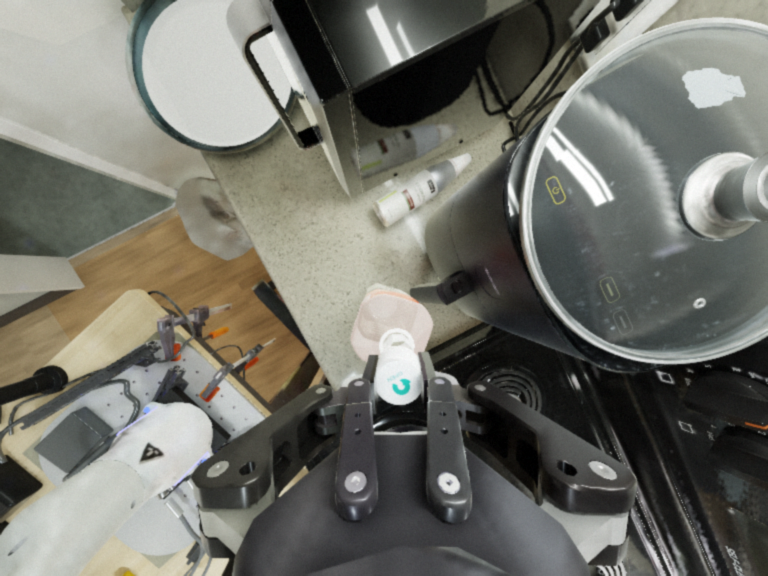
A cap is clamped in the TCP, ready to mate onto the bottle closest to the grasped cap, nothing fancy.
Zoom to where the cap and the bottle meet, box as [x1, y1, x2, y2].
[320, 300, 420, 400]
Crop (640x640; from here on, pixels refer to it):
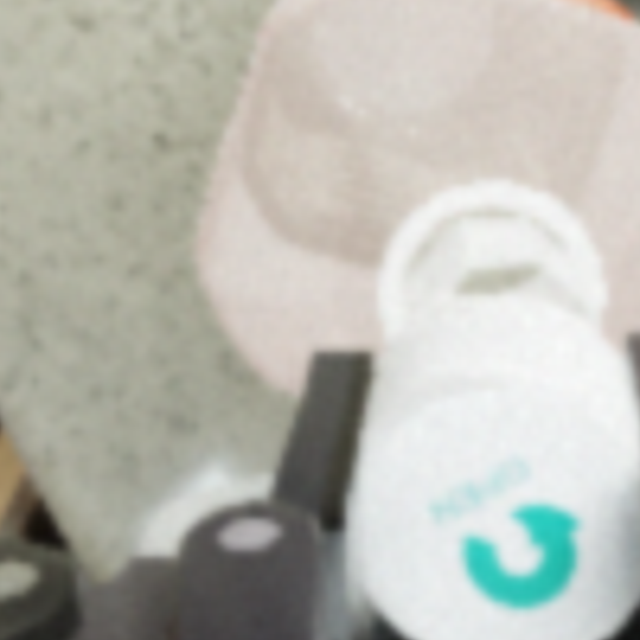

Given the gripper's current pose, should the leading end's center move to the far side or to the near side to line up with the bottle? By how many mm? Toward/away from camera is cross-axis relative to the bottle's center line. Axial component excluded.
1.7 mm to the far side

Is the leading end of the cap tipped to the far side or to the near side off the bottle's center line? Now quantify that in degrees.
3° to the far side

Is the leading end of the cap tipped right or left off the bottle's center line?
right
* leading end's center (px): (502, 432)
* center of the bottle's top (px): (509, 343)
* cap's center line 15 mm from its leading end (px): (504, 490)
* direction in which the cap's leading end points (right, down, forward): [0.05, -0.04, 1.00]
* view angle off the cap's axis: 21°
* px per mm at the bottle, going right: 7.7
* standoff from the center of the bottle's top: 29.0 mm
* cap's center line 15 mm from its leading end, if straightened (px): (518, 495)
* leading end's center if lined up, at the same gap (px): (539, 437)
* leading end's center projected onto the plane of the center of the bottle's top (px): (478, 339)
